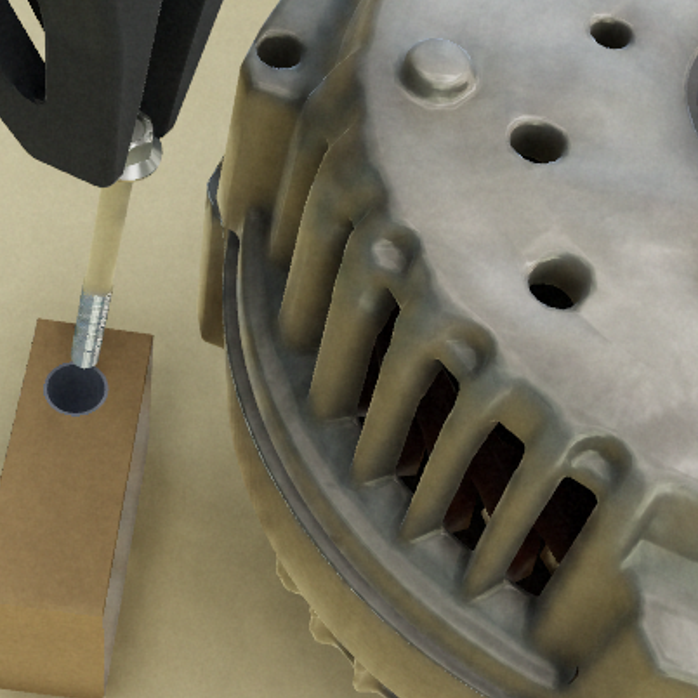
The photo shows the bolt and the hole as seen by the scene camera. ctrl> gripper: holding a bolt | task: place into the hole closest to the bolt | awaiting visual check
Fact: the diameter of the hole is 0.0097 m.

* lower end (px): (84, 357)
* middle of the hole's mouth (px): (76, 388)
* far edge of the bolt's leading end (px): (84, 345)
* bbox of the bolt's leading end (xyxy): [70, 345, 98, 370]
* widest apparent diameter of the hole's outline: 58 px
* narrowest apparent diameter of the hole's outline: 49 px
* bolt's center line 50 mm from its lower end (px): (116, 187)
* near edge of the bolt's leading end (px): (84, 370)
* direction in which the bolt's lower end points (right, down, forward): [-0.22, 0.45, 0.87]
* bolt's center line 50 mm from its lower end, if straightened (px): (79, 165)
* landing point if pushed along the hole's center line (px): (84, 362)
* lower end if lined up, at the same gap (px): (75, 384)
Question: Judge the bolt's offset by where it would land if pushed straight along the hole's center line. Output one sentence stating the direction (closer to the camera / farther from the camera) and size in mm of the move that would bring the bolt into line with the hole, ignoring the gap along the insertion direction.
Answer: Move it 5 mm closer to the camera.
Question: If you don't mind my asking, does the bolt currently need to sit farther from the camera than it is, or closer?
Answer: closer
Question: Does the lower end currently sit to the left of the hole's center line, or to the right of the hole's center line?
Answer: right
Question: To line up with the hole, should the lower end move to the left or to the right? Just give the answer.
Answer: left
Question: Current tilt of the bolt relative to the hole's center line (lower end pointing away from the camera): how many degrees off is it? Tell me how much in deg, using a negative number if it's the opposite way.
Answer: 4
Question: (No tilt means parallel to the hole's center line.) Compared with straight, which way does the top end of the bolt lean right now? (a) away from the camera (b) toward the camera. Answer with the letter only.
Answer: b
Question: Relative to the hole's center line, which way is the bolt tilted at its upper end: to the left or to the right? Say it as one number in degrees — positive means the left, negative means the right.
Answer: -6
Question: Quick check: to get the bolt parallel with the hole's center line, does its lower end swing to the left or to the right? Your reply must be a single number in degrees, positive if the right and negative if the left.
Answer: 6
